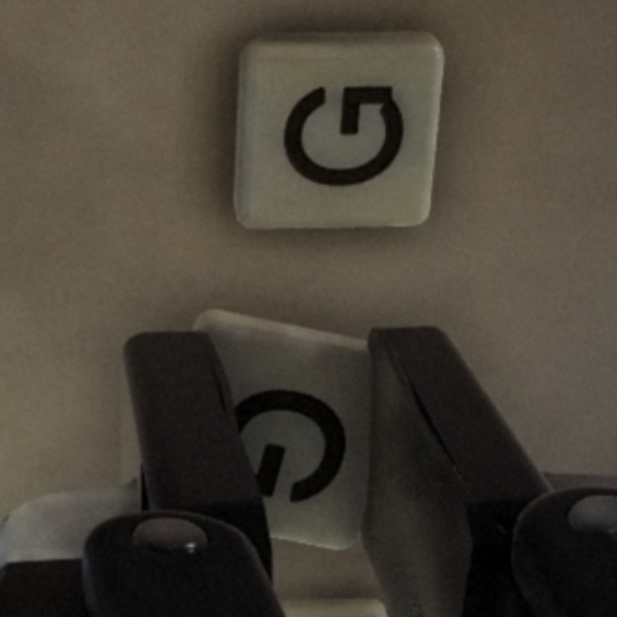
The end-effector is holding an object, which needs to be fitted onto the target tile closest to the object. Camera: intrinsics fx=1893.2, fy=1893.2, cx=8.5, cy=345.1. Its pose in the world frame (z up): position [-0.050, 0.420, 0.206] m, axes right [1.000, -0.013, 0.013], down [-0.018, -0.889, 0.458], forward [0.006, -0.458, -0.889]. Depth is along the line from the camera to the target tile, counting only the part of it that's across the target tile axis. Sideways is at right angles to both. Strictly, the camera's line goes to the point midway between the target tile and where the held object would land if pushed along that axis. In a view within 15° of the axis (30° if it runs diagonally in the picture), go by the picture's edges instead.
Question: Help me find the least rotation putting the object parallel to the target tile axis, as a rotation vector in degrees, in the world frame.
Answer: [10, -1, 0]
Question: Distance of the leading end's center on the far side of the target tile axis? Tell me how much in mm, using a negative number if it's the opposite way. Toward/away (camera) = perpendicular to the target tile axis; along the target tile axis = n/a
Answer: 16.4
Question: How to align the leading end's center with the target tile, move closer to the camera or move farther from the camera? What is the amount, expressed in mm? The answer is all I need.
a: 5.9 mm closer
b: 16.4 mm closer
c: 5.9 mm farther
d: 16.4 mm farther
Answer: b
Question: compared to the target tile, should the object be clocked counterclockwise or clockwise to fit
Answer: counterclockwise
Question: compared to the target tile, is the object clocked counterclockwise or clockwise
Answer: clockwise
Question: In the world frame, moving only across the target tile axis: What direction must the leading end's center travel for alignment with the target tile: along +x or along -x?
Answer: +x
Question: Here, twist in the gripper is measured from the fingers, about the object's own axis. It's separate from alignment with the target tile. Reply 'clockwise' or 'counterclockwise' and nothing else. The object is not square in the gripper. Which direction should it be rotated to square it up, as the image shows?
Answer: counterclockwise
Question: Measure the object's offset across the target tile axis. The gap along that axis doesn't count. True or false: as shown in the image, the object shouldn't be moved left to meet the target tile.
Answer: True
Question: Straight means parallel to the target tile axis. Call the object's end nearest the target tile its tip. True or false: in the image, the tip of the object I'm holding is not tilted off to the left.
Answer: False
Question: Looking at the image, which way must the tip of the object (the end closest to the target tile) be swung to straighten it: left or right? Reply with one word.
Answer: right
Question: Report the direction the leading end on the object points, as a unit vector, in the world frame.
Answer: [-0.02, -0.17, -0.98]
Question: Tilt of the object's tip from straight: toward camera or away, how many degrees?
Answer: Away, 9°
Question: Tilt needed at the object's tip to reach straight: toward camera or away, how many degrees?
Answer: Toward, 9°
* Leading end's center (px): (272, 422)
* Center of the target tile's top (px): (340, 140)
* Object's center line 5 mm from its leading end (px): (281, 440)
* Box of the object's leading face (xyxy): [147, 304, 399, 535]
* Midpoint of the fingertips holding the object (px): (275, 433)
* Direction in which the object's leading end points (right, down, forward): [-0.03, -0.30, 0.95]
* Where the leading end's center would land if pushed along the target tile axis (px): (247, 330)
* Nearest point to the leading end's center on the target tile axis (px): (376, 217)
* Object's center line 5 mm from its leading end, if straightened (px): (280, 449)
